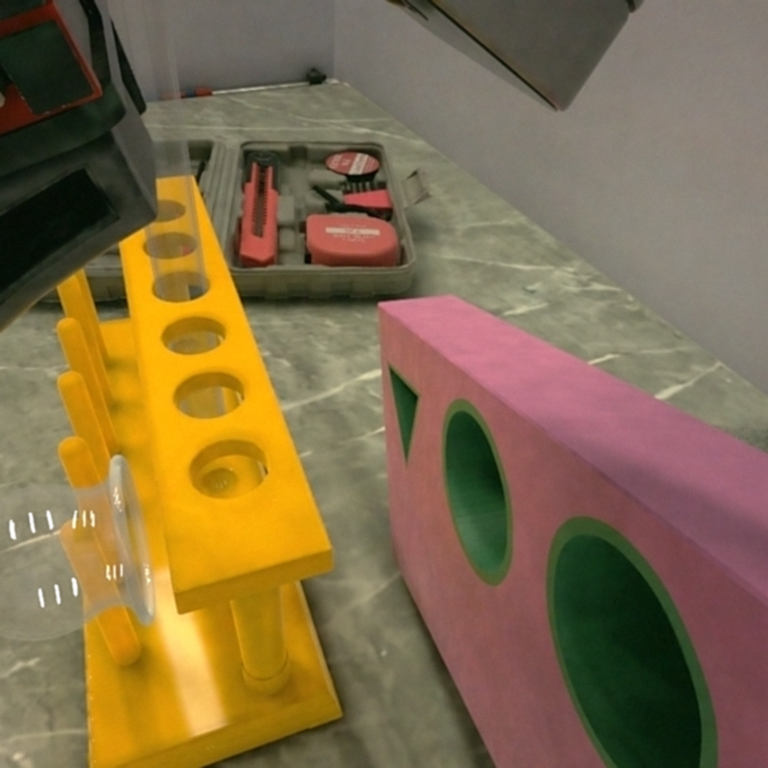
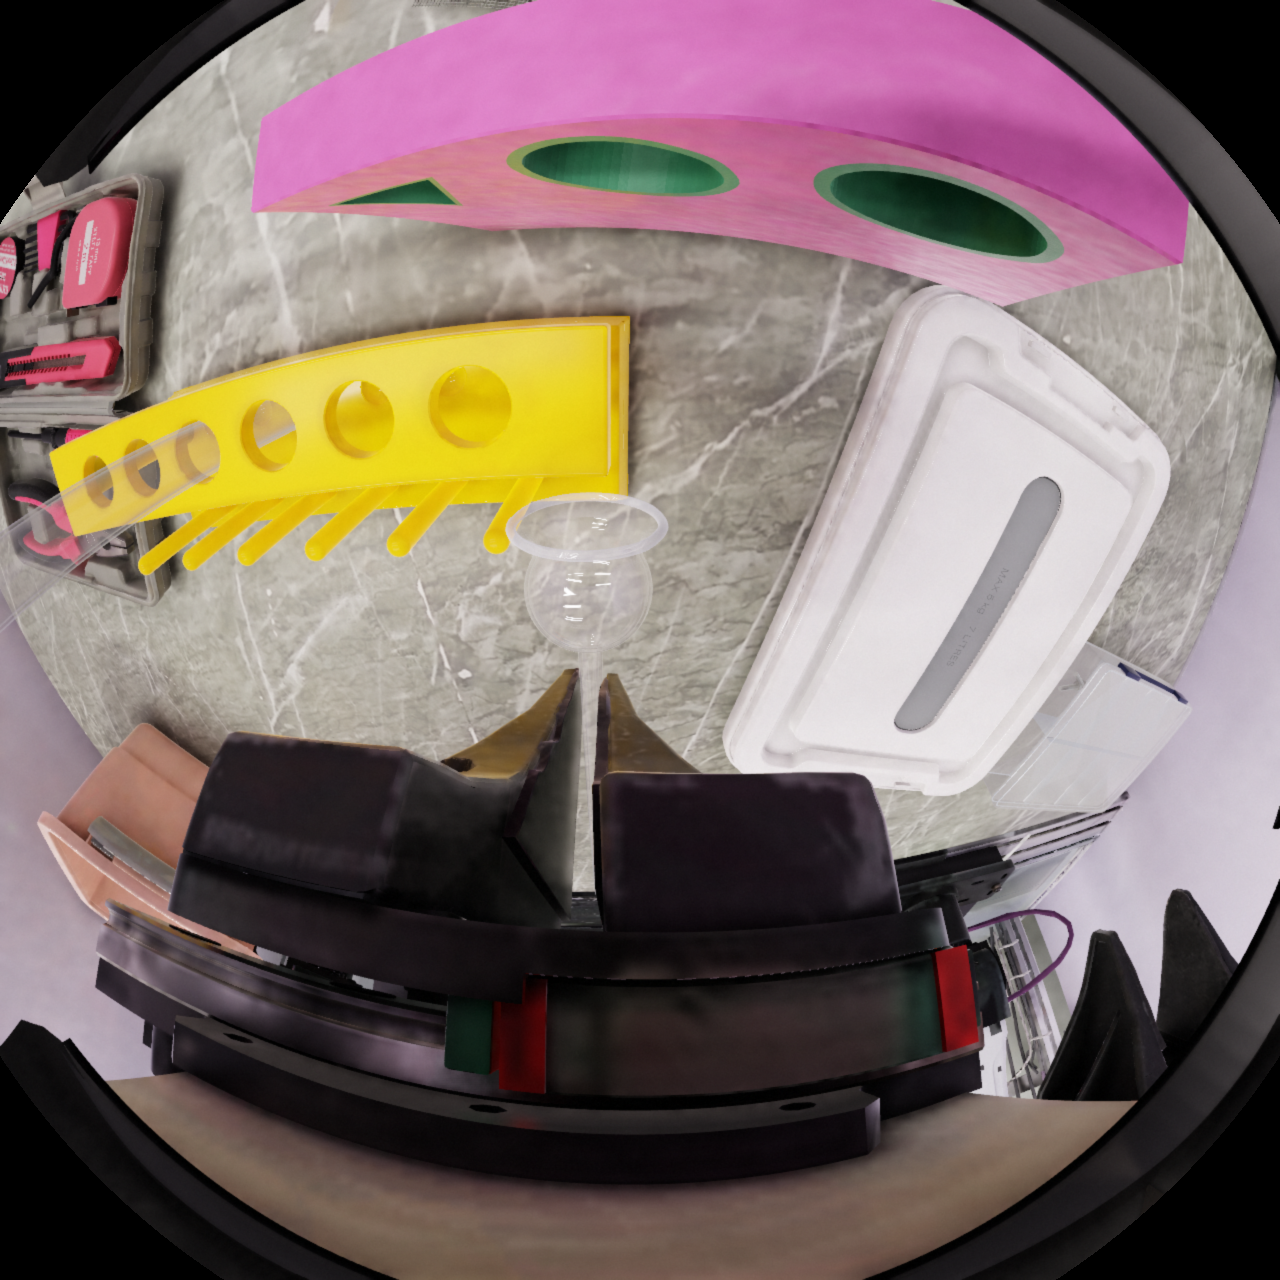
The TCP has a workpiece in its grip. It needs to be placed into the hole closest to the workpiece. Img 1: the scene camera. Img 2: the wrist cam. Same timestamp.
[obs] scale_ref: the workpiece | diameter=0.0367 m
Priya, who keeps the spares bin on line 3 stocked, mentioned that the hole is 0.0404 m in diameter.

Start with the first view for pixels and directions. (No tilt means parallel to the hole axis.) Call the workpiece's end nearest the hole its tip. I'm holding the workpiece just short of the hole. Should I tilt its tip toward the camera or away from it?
Toward the camera.

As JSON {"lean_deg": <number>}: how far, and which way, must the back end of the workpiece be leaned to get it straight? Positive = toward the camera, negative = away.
{"lean_deg": -3}

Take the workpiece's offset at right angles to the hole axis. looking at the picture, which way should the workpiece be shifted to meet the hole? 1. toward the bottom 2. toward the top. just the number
1

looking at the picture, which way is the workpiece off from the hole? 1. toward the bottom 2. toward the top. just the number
2

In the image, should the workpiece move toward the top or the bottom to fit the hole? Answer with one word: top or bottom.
bottom

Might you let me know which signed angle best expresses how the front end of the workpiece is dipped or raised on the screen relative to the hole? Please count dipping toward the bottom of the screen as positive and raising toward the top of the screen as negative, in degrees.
-4°

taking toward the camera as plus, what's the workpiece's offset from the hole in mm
+5.0 mm
